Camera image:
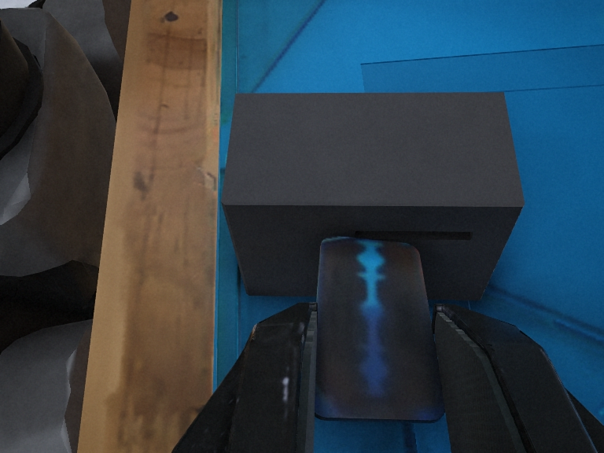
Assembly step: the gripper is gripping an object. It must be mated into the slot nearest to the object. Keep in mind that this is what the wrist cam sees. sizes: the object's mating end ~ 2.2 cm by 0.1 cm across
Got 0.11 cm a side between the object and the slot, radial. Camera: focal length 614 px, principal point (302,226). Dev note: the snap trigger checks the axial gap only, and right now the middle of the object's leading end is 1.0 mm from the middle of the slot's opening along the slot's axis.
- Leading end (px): (370,240)
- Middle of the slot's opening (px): (413,235)
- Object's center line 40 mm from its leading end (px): (375,417)
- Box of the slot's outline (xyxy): [354, 230, 473, 240]
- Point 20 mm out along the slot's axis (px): (419,325)
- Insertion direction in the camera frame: [0.04, -0.85, 0.53]
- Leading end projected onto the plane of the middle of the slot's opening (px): (370,236)
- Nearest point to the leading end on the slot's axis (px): (413,239)
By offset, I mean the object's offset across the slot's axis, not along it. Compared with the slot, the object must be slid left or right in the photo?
Right
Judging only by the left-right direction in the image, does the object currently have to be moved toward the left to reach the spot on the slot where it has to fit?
No
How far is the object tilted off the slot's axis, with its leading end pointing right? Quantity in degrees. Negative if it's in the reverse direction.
-1
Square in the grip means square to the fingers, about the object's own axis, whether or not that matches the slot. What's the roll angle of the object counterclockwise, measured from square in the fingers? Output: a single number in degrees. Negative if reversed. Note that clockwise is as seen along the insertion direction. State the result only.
-7
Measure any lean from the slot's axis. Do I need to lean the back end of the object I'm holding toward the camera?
No.
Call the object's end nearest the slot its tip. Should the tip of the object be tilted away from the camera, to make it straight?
No
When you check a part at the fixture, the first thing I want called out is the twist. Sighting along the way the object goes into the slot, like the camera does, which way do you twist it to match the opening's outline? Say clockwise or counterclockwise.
counterclockwise
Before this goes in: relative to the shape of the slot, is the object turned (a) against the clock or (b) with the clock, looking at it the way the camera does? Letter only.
b
